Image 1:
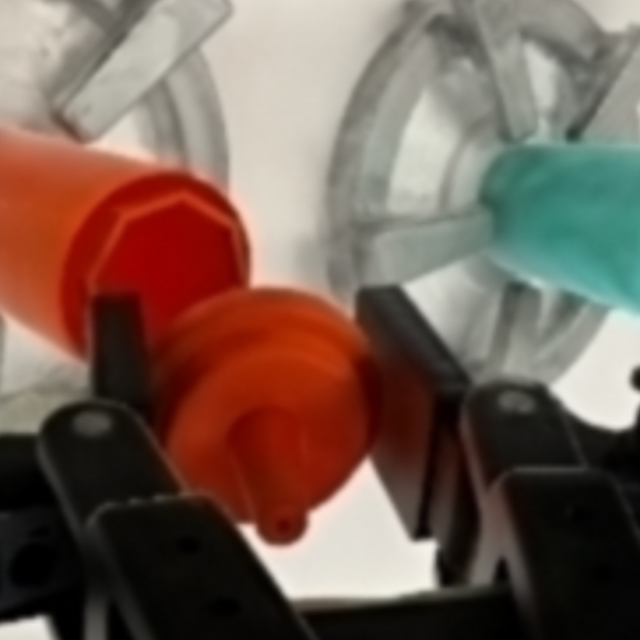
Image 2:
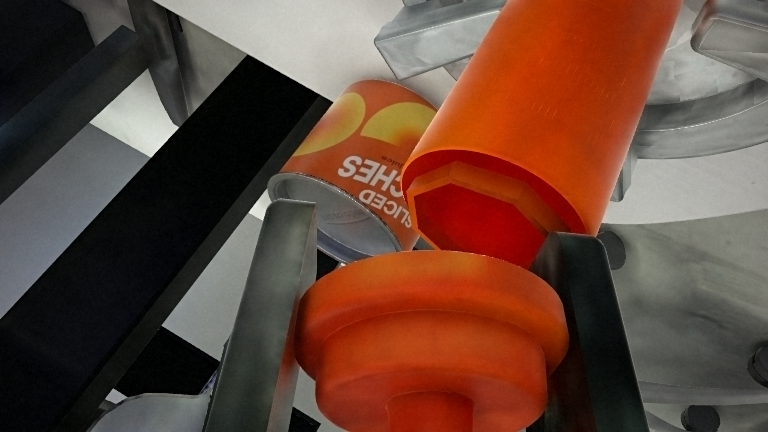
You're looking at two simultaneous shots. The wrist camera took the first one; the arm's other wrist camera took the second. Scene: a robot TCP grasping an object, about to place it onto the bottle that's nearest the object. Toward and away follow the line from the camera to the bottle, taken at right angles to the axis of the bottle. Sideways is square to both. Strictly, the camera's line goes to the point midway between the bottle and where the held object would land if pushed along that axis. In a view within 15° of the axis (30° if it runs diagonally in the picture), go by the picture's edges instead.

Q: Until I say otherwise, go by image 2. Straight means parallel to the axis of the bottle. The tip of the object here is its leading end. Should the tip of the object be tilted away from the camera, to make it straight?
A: No

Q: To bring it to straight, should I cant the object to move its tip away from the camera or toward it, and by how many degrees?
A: Tip toward the camera, 11°

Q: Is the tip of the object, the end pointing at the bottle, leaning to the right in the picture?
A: No

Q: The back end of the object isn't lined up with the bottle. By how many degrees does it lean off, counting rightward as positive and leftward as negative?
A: +25°

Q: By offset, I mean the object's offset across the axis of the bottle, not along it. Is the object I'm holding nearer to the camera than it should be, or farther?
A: It's nearer than it should be.

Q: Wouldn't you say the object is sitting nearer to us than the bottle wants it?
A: Yes

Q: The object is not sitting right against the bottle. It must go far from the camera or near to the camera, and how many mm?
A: Far from the camera, by 11.9 mm.
